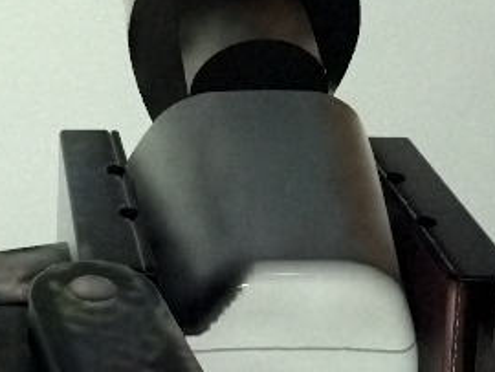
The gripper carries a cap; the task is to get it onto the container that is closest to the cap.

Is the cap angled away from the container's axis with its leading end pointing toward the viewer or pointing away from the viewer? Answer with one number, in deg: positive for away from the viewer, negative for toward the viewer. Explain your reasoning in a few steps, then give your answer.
If it were straight, the cap would be seen about 48° from end-on
It's seen about 55° from end-on
Its rear end leans 55 - 48 = 7° away from the viewer, so its leading end points toward the viewer
Answer: -7
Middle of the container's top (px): (258,93)
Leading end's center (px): (240,219)
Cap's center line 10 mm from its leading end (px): (254,294)
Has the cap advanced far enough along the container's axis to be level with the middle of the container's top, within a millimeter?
No
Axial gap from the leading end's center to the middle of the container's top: 20.4 mm
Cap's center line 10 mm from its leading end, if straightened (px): (254,287)
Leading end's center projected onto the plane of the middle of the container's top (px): (216,101)
